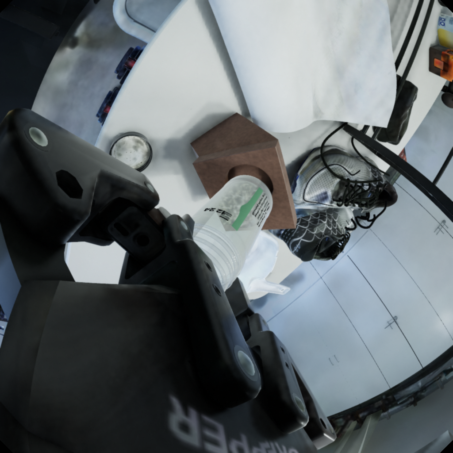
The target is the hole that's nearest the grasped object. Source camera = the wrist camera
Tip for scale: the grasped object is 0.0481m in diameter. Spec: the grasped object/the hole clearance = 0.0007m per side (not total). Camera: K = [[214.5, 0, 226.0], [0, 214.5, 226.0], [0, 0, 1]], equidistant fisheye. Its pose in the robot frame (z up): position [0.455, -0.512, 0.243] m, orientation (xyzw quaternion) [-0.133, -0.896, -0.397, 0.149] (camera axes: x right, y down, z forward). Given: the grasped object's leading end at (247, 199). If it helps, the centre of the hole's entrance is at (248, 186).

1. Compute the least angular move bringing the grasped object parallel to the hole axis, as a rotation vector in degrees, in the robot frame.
[-8, -4, 7]
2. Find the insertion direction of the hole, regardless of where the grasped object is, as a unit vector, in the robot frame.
[-0.64, 0.09, -0.76]
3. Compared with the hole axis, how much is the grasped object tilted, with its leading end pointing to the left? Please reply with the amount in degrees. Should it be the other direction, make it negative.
-7
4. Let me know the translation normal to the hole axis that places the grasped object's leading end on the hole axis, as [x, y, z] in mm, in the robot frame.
[2.9, -1.6, -2.7]
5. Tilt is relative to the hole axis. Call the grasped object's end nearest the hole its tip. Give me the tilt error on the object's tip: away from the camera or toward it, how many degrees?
Away from the camera, 9°
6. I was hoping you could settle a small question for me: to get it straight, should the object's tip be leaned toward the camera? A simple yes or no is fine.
Yes
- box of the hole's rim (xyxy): [224, 164, 273, 206]
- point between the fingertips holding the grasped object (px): (202, 258)
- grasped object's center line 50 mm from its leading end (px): (226, 227)
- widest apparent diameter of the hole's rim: 50 px
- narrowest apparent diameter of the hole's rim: 40 px
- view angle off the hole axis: 37 deg
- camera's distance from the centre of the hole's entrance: 21.3 cm
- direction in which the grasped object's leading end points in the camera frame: [0.39, -0.52, 0.76]
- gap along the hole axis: 18.1 mm
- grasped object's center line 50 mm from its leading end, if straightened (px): (231, 237)
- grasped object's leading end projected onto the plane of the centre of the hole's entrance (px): (252, 188)
